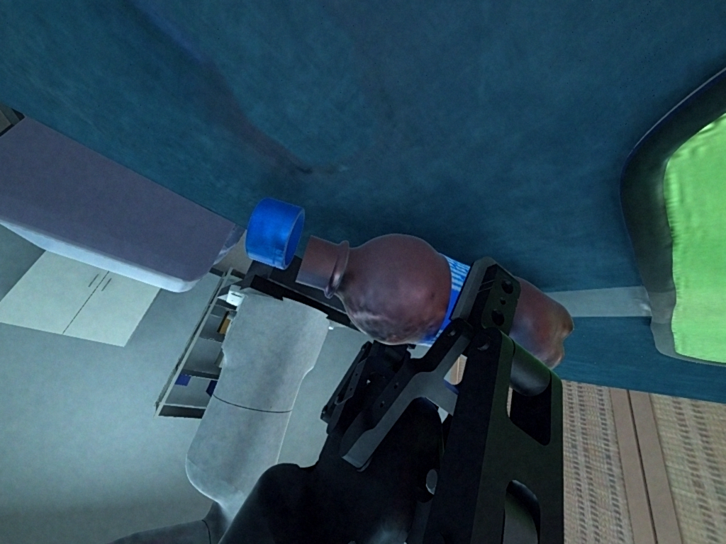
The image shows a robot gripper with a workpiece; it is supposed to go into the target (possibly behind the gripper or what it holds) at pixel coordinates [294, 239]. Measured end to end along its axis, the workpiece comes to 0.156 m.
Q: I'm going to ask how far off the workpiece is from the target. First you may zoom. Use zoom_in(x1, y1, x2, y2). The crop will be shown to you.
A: zoom_in(240, 120, 460, 340)
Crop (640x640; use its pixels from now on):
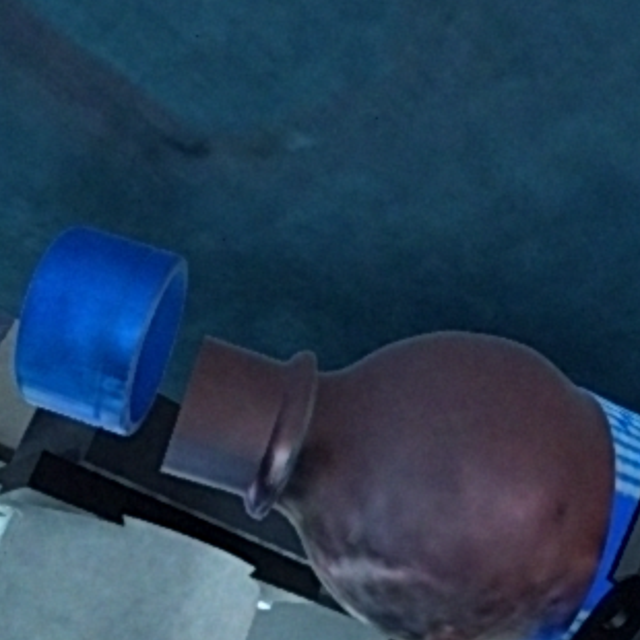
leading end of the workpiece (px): (180, 401)
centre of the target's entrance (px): (158, 347)
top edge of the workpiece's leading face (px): (203, 334)
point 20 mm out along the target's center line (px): (277, 387)
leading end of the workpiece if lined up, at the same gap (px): (187, 357)
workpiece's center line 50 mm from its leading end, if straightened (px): (443, 487)
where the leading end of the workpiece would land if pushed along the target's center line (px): (153, 393)

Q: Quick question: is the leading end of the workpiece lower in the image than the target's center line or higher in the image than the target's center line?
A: lower

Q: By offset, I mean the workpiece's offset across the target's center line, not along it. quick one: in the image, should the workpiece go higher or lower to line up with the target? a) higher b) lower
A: a

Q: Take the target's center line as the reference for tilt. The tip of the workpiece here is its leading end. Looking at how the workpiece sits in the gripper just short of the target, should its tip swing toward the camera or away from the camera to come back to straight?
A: Its tip should swing 5° away from the camera.

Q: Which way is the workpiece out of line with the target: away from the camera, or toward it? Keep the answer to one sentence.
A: It is out of line away from the camera.

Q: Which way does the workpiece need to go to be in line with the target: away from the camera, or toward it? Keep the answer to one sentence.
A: It needs to go toward the camera.

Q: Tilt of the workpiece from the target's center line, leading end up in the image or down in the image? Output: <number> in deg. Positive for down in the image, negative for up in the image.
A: 0
